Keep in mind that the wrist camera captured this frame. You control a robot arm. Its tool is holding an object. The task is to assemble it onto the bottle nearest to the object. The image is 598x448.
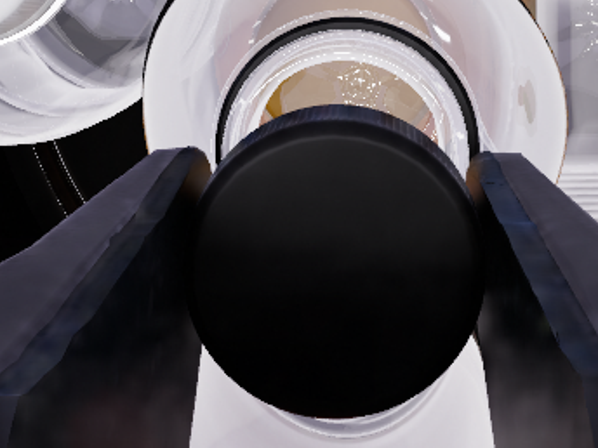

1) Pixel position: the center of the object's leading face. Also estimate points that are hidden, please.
(336, 246)
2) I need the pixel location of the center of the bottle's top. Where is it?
(343, 160)
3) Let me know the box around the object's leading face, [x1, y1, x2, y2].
[192, 103, 480, 387]
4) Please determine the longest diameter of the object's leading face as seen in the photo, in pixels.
288 px
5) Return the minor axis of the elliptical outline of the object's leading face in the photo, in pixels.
281 px
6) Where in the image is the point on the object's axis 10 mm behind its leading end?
(334, 270)
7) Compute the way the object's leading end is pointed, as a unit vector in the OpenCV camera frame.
[0.00, -0.07, 1.00]
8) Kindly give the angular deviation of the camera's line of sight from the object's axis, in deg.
13°
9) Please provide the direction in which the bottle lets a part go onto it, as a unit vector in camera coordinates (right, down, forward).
[0.00, -0.02, 1.00]
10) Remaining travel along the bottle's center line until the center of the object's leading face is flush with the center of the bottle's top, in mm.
Unclear when looking along the axis: about 0 to 7 mm. A look from the side would settle it.
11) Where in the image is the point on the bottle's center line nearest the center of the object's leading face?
(342, 165)
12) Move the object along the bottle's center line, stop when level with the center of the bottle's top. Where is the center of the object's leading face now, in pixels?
(338, 239)
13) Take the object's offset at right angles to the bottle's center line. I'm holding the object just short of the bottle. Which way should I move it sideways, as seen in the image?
Right.
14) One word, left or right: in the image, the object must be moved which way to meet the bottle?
right
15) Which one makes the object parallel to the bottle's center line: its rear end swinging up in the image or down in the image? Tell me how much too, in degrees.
up, 3°
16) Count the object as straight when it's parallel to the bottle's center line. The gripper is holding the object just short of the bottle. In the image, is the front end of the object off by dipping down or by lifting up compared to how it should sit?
up
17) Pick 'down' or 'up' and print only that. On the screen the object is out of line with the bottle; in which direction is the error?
down
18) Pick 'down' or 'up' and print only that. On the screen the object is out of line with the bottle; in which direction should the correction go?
up
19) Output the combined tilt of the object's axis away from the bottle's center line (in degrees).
3°
